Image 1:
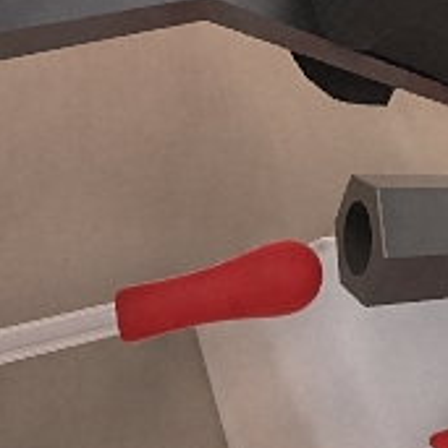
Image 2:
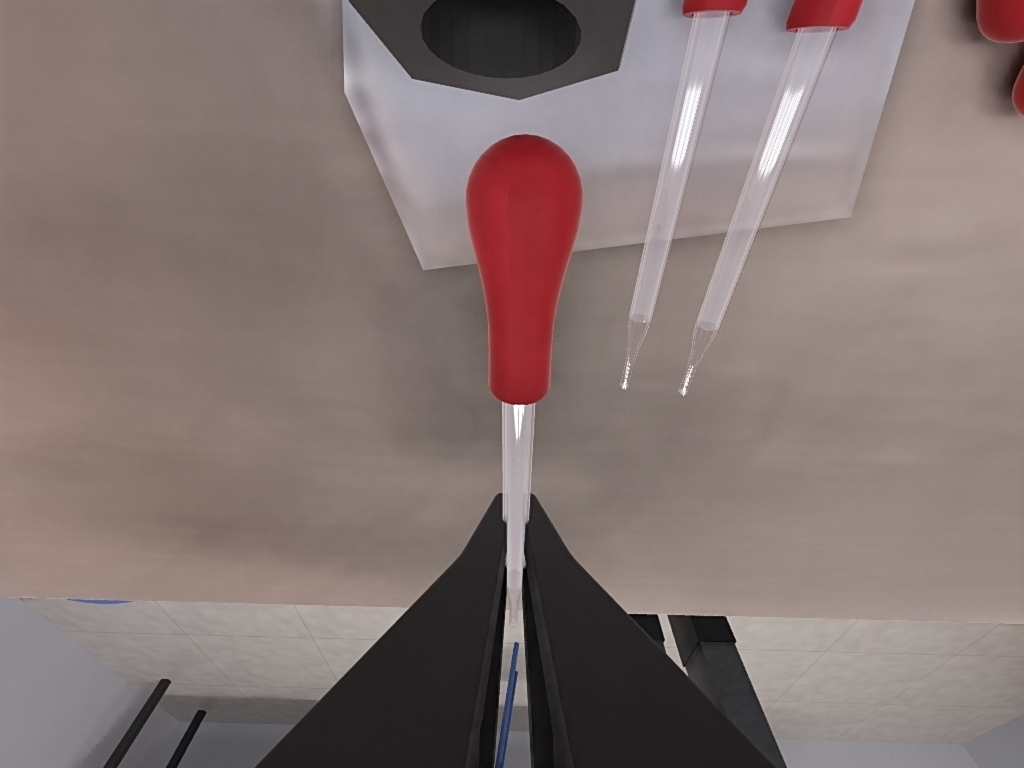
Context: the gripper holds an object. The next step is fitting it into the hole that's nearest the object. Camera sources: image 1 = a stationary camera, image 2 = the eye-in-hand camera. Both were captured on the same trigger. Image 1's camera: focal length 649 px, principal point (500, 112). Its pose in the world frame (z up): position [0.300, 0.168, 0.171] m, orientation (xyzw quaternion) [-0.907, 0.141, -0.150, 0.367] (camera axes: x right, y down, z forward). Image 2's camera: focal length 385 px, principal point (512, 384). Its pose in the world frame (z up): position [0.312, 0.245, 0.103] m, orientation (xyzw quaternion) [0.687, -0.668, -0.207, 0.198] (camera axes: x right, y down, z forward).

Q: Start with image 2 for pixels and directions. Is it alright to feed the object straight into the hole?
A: No. Tilt the object's rear end 17.2° toward the camera, pivoting on its leading end. Move the object 3.0 mm left and 6.0 mm toward the camera. Then slide it straight in.
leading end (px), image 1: (322, 267)
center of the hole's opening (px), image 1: (357, 238)
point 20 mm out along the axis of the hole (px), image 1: (261, 242)
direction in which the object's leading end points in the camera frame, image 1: [0.91, -0.16, 0.38]
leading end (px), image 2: (525, 134)
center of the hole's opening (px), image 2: (501, 40)
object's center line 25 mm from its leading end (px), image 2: (520, 322)
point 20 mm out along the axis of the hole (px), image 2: (498, 248)
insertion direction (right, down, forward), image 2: [0.03, -0.96, -0.28]
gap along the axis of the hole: 6.5 mm
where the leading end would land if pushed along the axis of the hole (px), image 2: (527, 70)
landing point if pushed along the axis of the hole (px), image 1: (351, 265)
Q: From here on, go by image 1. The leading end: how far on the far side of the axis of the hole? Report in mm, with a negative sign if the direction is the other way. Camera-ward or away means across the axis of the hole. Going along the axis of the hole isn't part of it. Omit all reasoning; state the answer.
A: +3.3
